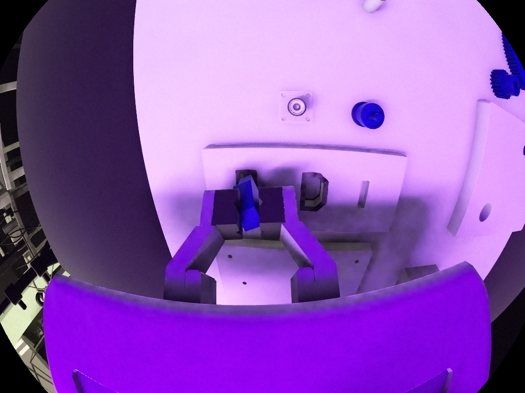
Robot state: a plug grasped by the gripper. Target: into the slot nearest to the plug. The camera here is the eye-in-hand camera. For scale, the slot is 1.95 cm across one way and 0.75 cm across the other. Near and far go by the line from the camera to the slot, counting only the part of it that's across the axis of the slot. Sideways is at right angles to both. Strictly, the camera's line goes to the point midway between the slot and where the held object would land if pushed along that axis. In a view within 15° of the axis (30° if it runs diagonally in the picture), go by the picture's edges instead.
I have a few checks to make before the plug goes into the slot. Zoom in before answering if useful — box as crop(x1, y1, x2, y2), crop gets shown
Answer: crop(190, 140, 290, 240)
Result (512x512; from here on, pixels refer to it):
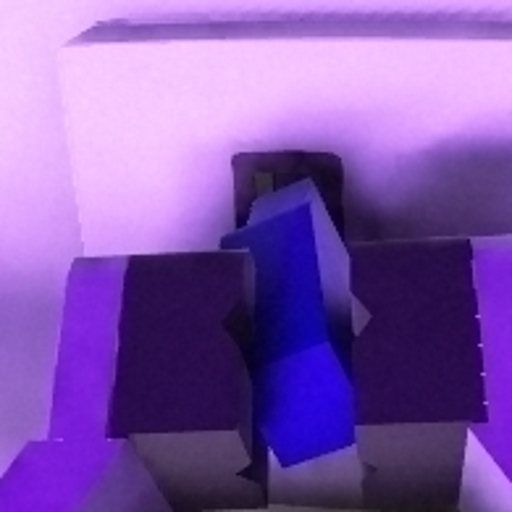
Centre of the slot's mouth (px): (291, 256)
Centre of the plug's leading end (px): (320, 265)
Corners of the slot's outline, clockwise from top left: (252, 171), (321, 172), (329, 336), (264, 333)
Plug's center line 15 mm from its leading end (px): (312, 336)
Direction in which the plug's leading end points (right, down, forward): [0.00, -0.45, 0.89]
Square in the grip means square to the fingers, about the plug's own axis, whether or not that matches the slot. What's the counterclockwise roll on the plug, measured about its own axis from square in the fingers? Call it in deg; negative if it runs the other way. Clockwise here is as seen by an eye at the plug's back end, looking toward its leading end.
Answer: 21
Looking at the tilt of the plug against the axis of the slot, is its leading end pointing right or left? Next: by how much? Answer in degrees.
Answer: 7° left
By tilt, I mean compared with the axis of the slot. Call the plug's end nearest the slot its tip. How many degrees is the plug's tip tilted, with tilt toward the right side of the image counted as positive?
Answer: -7°
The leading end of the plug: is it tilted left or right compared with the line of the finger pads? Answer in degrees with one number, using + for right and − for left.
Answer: 1
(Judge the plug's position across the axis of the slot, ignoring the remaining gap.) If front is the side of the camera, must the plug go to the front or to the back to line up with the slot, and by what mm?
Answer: To the back, 2.6 mm.
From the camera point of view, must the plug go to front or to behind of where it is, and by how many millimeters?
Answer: To behind, 2.6 mm
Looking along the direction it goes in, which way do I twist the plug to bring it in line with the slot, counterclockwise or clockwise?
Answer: Twist it 22° clockwise.
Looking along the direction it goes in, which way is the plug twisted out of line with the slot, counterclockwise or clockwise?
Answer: It's twisted 22° counterclockwise out of line.
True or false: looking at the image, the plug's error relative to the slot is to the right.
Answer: True
